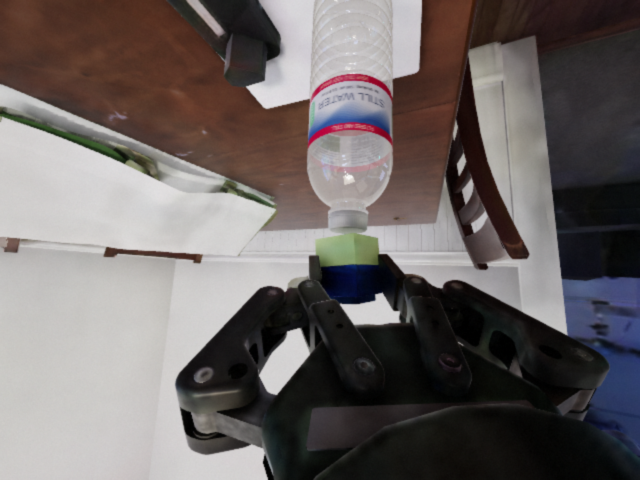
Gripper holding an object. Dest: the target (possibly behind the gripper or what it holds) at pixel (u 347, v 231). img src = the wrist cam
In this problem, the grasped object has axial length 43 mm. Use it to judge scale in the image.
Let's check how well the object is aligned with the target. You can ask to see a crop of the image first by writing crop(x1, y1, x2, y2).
crop(300, 210, 420, 330)
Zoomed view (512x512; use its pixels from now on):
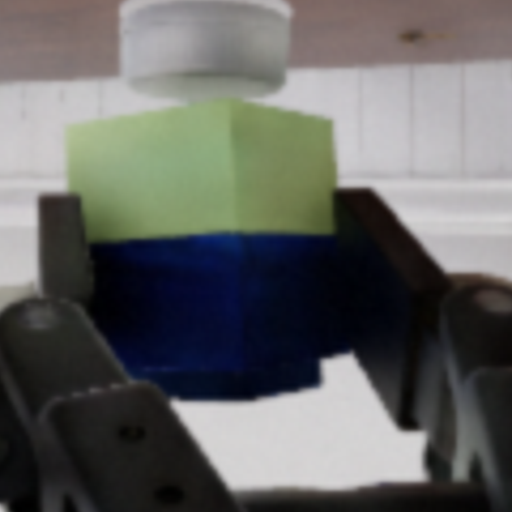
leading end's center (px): (200, 121)
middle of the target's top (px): (203, 89)
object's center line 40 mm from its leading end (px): (213, 371)
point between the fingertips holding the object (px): (200, 240)
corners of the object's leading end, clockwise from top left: (63, 125), (228, 96), (334, 118), (178, 141)
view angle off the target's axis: 79.3 deg
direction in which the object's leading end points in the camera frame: [-0.04, -0.99, 0.15]
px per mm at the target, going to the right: 5.9
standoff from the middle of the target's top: 6 mm
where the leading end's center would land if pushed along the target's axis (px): (200, 84)
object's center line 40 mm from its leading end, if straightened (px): (195, 371)
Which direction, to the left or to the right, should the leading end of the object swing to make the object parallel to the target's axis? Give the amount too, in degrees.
right, 4.2 deg
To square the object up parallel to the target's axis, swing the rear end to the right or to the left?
left
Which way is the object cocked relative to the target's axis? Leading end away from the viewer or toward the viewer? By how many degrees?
0.0 deg
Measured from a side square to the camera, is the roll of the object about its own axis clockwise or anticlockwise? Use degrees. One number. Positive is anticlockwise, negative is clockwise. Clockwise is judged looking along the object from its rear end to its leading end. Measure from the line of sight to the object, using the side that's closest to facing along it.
34.2
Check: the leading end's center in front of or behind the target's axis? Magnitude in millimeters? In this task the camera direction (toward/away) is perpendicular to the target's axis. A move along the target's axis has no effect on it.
Hard to tell from this view: somewhere between 13 mm in front and 4 mm behind. A closer look or another angle would help.
